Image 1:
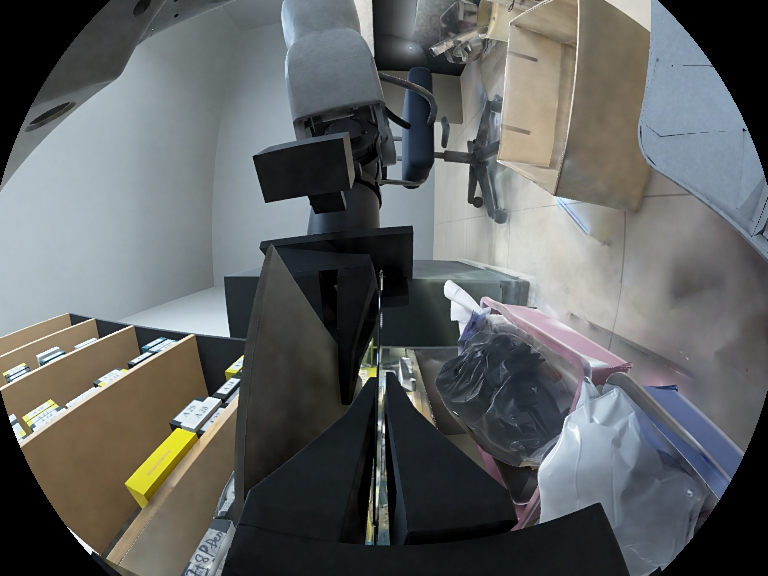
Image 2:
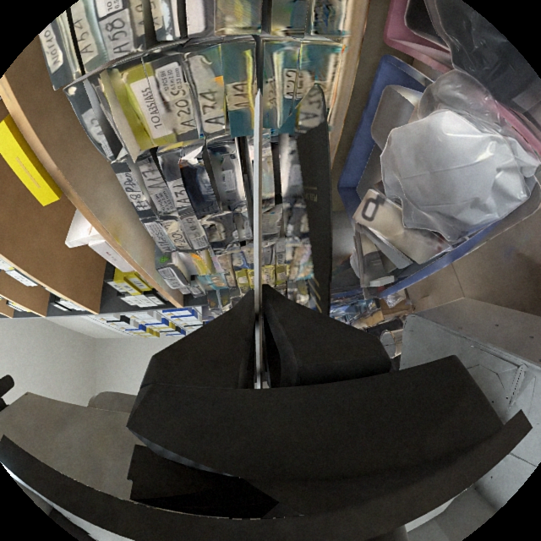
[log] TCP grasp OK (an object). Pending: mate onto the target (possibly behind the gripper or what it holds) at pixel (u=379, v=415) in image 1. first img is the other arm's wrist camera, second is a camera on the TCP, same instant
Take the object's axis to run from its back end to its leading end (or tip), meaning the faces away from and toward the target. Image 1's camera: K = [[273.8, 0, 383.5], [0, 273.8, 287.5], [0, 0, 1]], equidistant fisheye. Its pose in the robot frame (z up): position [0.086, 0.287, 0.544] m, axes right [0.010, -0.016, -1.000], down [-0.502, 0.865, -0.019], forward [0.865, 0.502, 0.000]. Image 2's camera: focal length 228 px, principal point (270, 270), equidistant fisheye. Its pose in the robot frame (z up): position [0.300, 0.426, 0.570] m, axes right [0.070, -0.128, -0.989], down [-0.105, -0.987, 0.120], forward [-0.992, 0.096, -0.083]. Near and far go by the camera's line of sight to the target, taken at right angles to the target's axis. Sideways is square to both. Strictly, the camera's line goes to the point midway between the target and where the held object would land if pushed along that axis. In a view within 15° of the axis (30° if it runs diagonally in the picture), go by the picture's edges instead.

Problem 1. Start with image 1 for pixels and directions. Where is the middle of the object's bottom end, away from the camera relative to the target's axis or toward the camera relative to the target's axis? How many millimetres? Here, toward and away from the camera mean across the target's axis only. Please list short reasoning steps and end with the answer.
Image 1: leading end at (338, 418), target at (379, 415)
Image 2: leading end at (260, 304), target at (300, 289)
Let g be the gap along the axis, d the offset away from image 1's camera, and s the offset downward in image 1
s ≈ 2.8 mm
In image 1 it looks 22.8 mm out along the axis: 1.0 g - 0.01 d = 22.8
In image 2 it looks 5.8 mm across the axis (down is positive): -0.84 d - 0.54 s = 5.8
Solving: g = 22.7 mm, d = -8.7 mm
=> 8.7 mm toward

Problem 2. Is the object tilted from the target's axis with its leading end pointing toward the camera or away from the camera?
toward

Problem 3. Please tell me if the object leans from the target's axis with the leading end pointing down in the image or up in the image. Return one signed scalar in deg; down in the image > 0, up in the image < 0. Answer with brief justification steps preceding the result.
Leading end at (338, 418)
10 mm back along its center line: (321, 417)
If it were straight, that would be at (321, 416)
The difference has a component of 1.1 px down in the image
At about 1.7 px/mm, that's 1.1 / 1.7 = 0.6 mm
Its back end leans asin(0.6 / 10) = 3° that way, so its leading end points up in the image
=> -3

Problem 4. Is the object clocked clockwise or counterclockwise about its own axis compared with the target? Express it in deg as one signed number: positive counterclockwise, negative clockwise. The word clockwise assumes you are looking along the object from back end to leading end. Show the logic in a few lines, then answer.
Across its leading end, its midline runs from (339, 346) to (339, 492)
Matched to the target, that would run from (339, 346) to (339, 492)
So it's rolled about 0°
=> 0
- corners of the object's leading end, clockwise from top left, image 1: (275, 245), (363, 379), (365, 473), (247, 549)
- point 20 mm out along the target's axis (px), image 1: (345, 413)
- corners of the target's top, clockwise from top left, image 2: (318, 74), (314, 439), (290, 356), (276, 130)
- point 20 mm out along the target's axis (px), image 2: (264, 293)
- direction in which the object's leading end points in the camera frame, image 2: [1.00, -0.01, 0.07]
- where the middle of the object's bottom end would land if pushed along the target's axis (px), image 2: (299, 299)
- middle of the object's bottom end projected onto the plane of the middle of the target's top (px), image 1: (378, 419)
